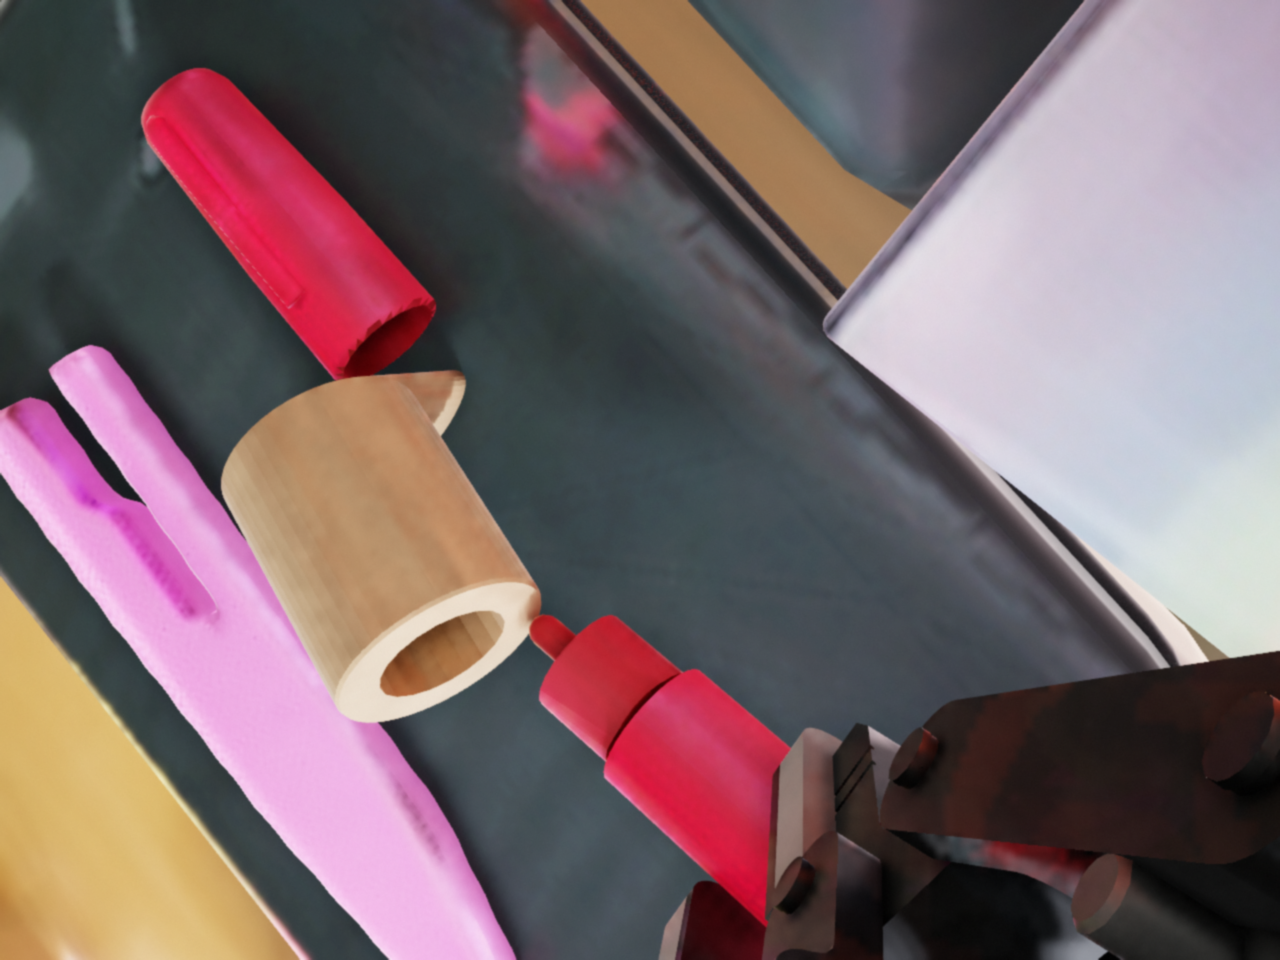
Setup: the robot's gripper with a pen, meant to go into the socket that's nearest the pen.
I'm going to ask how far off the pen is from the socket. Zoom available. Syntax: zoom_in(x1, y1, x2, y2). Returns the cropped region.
zoom_in(310, 410, 860, 960)
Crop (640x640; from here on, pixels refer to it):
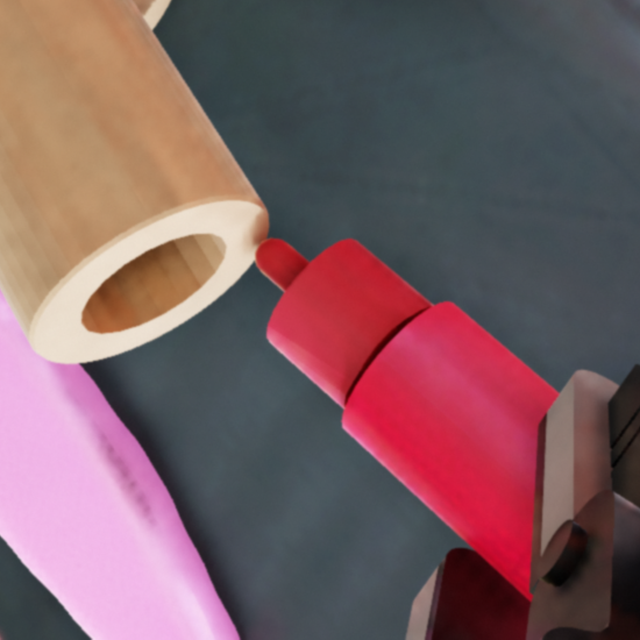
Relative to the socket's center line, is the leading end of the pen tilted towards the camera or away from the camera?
Away
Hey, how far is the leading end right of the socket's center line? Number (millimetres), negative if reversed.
+13
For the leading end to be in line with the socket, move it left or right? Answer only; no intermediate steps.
Left
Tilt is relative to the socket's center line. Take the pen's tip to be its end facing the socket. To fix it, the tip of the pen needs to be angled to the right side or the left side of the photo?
It needs to be angled to the right side.
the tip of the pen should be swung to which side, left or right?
right
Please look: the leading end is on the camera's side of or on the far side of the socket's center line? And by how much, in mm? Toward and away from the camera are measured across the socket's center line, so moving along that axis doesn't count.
Far side, 5 mm
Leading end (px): x=260, y=245
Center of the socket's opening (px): x=155, y=284
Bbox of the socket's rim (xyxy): [81, 233, 225, 333]
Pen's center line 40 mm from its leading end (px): x=518, y=473
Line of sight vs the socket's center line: 67°
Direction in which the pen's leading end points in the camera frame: [-0.72, -0.57, 0.39]
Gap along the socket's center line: 1 mm
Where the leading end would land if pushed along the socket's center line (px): x=258, y=241
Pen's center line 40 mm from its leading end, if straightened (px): x=446, y=539
